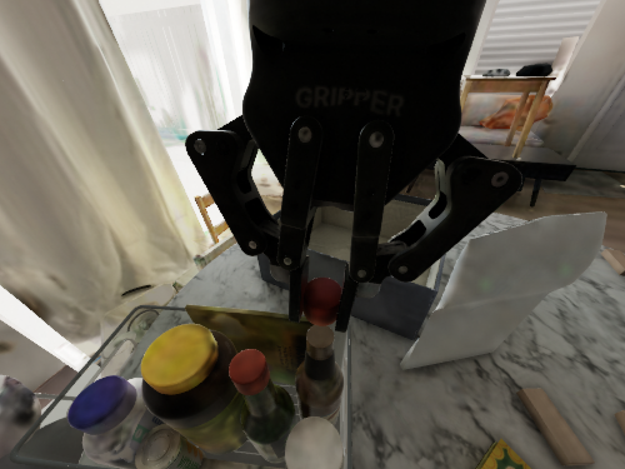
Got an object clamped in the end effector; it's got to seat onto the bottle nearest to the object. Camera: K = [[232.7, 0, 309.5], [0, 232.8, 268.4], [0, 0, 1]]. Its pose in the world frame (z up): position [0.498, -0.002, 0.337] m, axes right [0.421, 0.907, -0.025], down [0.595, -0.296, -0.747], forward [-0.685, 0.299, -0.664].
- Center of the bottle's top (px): [320, 335]
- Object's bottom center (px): [321, 309]
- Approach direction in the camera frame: [0.02, 0.75, 0.66]
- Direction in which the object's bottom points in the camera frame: [-0.03, 0.66, 0.75]
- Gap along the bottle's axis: 31.8 mm

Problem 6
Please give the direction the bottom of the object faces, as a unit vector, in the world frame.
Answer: [-0.14, 0.00, -0.99]

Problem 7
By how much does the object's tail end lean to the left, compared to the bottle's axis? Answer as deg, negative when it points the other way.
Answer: -4

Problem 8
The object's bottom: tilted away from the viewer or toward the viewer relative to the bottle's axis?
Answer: Away

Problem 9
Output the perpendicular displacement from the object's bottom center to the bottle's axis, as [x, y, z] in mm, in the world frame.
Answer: [-0.4, -0.6, 0.0]
